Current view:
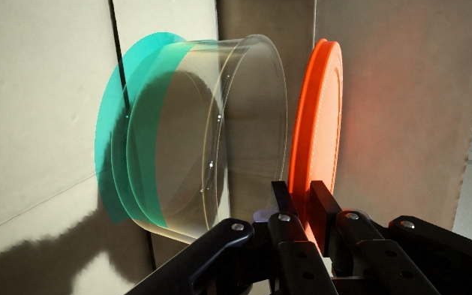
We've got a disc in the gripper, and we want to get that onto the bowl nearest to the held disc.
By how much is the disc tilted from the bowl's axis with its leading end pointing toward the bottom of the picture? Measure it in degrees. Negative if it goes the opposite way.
0

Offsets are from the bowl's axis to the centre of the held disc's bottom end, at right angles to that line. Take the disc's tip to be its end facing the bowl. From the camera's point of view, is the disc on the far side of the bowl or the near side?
The far side

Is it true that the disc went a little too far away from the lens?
Yes

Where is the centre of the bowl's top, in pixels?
(261, 149)

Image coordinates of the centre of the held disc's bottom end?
(314, 158)

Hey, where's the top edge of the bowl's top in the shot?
(273, 41)

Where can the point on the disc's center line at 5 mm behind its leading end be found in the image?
(321, 159)

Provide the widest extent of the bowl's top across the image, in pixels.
227

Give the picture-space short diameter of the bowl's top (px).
71

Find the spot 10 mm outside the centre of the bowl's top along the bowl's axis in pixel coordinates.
(275, 151)

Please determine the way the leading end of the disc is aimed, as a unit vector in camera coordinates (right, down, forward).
[-0.92, -0.11, 0.37]

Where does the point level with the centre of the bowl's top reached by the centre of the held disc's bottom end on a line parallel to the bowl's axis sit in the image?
(268, 153)

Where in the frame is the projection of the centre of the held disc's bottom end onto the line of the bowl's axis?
(310, 154)

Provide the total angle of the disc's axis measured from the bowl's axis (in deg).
0
